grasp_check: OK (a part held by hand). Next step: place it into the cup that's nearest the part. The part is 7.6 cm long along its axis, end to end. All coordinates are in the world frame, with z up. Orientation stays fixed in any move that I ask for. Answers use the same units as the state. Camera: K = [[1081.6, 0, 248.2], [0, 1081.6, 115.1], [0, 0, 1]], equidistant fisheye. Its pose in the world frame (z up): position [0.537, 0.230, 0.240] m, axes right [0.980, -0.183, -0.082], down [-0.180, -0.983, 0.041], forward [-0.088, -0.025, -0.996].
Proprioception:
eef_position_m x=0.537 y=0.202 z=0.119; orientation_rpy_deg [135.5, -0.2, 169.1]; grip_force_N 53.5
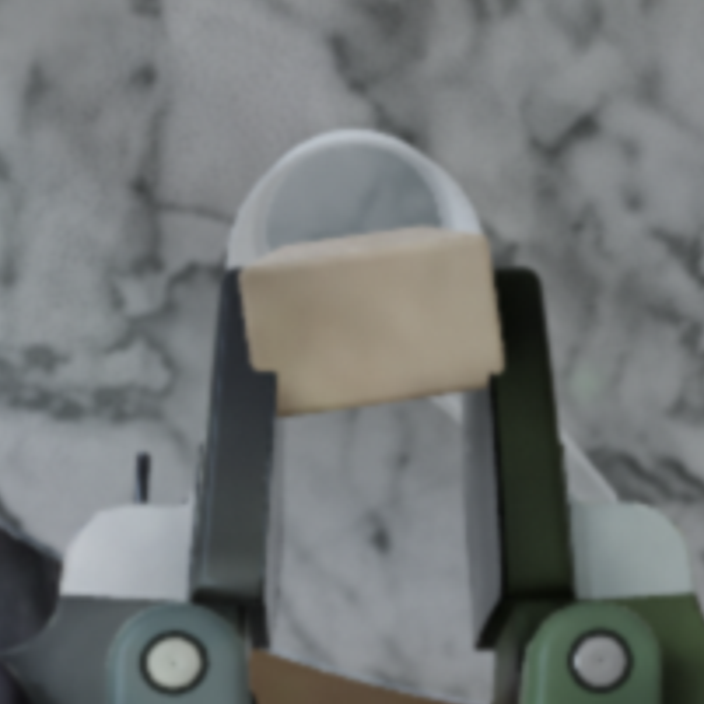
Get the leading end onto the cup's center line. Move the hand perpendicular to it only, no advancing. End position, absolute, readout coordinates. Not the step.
x=0.537 y=0.202 z=0.119
